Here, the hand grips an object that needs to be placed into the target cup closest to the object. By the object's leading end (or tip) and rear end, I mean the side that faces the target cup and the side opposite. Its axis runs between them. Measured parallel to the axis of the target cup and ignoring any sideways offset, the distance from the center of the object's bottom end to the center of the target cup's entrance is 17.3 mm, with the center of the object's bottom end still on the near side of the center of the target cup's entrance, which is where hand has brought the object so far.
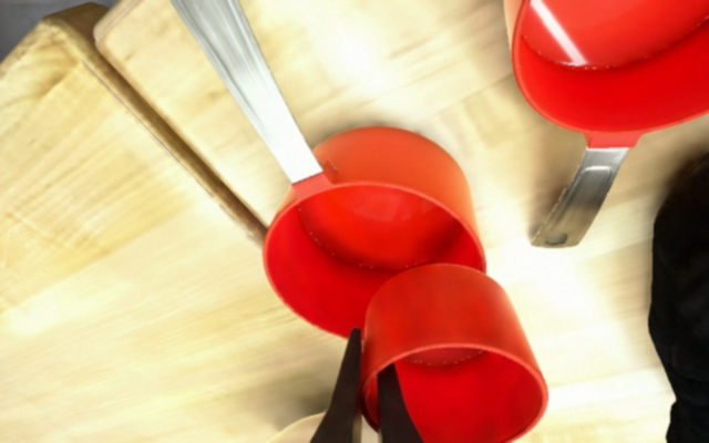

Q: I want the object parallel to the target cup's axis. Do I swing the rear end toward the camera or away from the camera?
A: Away
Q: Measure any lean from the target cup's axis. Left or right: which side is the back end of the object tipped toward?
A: Right
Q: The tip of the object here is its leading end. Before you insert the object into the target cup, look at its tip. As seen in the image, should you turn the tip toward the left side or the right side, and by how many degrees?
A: The right side, 3 degrees
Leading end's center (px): (437, 316)
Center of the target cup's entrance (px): (371, 275)
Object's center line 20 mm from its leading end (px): (444, 362)
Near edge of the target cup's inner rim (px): (368, 185)
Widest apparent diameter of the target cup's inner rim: 214 px
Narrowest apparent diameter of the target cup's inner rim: 153 px
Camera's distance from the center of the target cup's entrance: 16.4 cm
